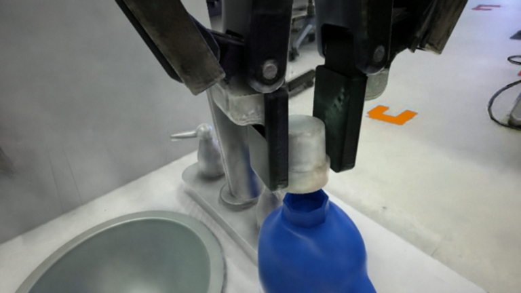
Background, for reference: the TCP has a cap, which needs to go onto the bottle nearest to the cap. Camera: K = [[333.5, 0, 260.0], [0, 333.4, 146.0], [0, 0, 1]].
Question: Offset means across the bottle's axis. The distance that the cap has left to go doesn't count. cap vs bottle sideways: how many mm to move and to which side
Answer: 2.5 mm, right
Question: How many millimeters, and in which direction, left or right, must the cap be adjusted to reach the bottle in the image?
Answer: 2.5 mm, right
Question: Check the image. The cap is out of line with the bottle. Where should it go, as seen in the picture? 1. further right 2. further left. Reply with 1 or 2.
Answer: 1
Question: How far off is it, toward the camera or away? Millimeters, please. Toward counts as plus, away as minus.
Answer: +2.1 mm
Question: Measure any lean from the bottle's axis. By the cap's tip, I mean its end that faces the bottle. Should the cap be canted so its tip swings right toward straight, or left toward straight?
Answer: Right
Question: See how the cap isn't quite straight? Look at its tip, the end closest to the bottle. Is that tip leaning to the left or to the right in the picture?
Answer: Left
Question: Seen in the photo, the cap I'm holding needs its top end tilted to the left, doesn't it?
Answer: Yes
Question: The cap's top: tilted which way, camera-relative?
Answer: Away from the camera.
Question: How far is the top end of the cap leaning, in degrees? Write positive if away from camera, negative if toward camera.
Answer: +6°
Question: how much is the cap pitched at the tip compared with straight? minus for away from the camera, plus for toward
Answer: +6°
